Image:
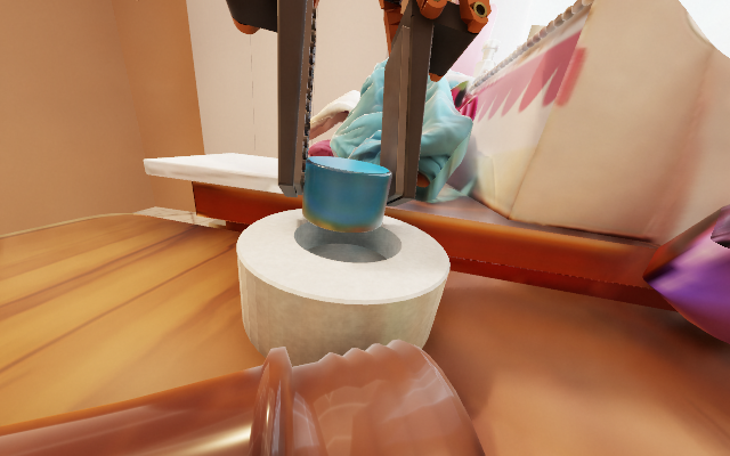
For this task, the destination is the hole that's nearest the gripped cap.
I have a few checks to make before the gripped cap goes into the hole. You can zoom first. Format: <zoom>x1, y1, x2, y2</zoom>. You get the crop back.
<zoom>280, 130, 460, 310</zoom>
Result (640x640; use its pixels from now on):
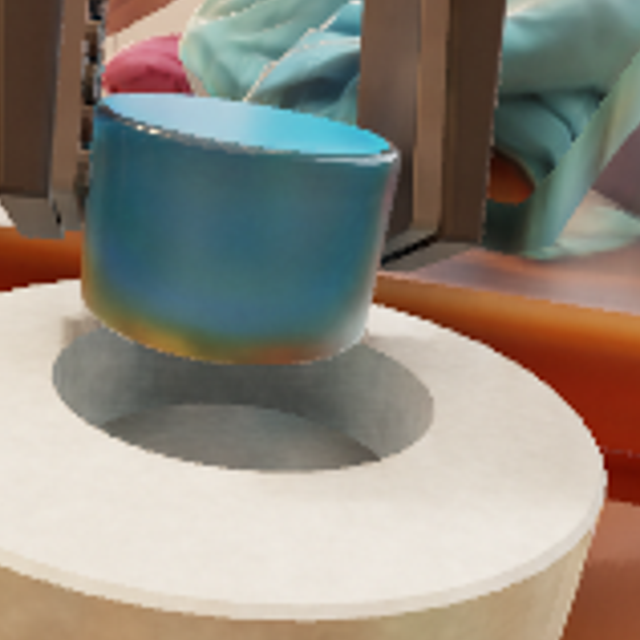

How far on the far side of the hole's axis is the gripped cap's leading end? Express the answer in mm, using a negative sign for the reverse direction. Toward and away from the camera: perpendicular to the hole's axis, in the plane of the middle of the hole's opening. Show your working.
Bottom at (226, 304), hole at (248, 375)
Gap along the axis ≈ 3.2 mm
Pushed straight in, it lands at (223, 330)
Its miss has a component of 42.0 px away from the camera
Scale that way ≈ 3.36 px/mm
Offset = 42.0 / 3.36 = 12.5 mm
=> 12.5

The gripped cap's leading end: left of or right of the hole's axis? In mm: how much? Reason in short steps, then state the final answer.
Bottom at (226, 304), hole at (248, 375)
Gap along the axis ≈ 3.2 mm
Pushed straight in, it lands at (223, 330)
Its miss has a component of 29.4 px left
Scale that way ≈ 9.27 px/mm
Offset = 29.4 / 9.27 = 3.2 mm
=> 3.2 mm left

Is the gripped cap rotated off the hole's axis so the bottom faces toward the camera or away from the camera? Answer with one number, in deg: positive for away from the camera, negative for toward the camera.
3

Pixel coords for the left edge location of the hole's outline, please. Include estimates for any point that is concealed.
(57, 355)

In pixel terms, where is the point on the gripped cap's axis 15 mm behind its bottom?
(243, 173)

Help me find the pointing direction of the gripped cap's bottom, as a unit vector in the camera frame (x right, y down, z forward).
[-0.16, 0.90, 0.40]

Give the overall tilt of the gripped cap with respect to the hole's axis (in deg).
4
